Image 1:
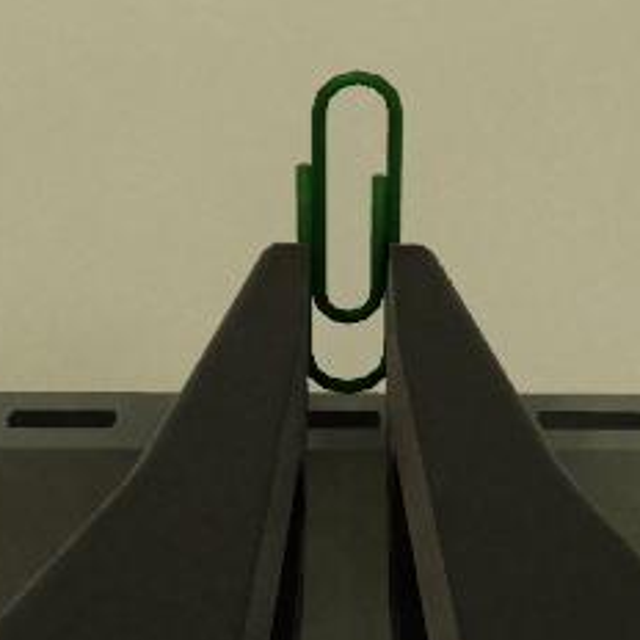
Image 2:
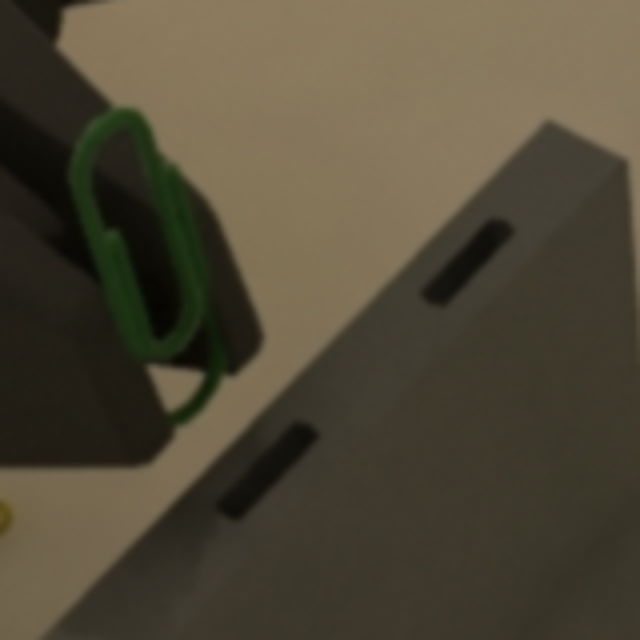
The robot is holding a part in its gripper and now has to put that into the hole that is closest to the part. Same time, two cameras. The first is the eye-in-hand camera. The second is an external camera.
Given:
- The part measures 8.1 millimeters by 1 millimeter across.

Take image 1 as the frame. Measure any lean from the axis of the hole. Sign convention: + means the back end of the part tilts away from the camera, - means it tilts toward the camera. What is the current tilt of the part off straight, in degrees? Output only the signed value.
-2

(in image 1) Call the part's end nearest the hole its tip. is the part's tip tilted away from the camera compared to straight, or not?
yes

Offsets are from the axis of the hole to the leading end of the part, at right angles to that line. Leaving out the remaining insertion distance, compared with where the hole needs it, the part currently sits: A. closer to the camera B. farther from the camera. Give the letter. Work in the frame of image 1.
A

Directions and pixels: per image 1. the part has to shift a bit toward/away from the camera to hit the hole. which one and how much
away, 3.9 mm

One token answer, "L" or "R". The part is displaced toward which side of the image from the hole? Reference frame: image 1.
R

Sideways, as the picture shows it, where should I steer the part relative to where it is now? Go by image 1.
Further left

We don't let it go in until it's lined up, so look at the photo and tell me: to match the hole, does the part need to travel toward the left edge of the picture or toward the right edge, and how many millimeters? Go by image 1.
Toward the left edge, 1.7 mm
